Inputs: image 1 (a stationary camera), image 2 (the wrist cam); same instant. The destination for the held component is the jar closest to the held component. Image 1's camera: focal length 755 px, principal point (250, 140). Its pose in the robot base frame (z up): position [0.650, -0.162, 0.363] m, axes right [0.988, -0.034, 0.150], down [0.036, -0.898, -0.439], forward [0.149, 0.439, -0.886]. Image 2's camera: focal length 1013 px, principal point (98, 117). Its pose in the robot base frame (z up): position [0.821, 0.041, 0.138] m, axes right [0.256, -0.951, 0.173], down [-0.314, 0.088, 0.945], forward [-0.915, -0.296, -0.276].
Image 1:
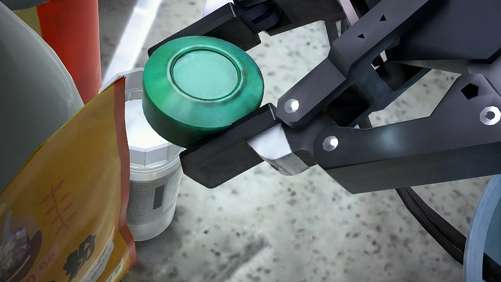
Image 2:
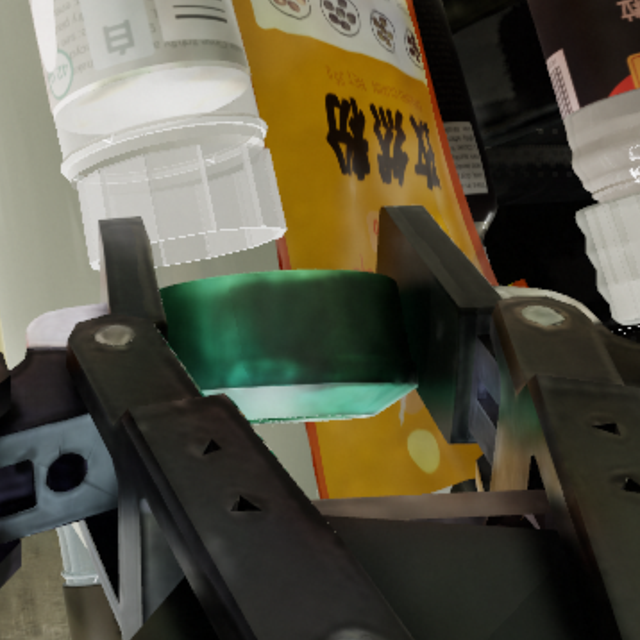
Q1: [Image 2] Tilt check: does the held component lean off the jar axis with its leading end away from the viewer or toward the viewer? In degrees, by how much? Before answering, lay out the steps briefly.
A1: If it were straight, the held component would be seen about 85° from end-on
It's seen about 82° from end-on
Its tail end leans 85 - 82 = 3° toward the viewer, so its leading end points away from the viewer
So: 3 degrees away
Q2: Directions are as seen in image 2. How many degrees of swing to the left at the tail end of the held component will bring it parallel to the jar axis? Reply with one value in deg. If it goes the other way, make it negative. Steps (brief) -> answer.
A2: Leading end at (266, 291)
10 mm back along its center line: (272, 355)
If it were straight, that would be at (280, 355)
The difference has a component of 8.1 px to the left
At about 6.42 px/mm, that's 8.1 / 6.42 = 1.3 mm
Its tail end leans asin(1.3 / 10) = 7° that way, so its leading end points to the right
So: -7
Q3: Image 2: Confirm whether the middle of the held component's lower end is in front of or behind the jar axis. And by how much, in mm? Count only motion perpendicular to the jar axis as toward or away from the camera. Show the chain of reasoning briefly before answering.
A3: Image 2: leading end at (266, 291), jar at (187, 251)
Image 1: leading end at (199, 105), jar at (143, 108)
Let g be the gap along the axis, d the offset away from image 2's camera, and s the offset to the right in image 2
s ≈ 11.6 mm
In image 2 it looks 8.7 mm out along the axis: 0.99 g + 0.13 d = 8.7
In image 1 it looks 19.9 mm across the axis (right is positive): -0.91 d + 0.41 s = 19.9
Solving: g = 11.0 mm, d = -16.6 mm
So: 16.6 mm in front
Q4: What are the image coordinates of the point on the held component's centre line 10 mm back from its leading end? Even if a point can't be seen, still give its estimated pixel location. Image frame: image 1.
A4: (201, 88)
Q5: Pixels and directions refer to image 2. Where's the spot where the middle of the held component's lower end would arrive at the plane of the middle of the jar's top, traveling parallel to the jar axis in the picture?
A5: (251, 224)
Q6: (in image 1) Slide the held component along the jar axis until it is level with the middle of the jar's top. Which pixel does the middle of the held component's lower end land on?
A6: (196, 120)
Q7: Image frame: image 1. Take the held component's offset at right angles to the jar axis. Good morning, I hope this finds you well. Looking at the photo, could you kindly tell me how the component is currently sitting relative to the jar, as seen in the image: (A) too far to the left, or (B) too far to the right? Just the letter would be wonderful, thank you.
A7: B
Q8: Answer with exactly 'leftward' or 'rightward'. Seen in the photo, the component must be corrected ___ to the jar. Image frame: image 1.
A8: leftward
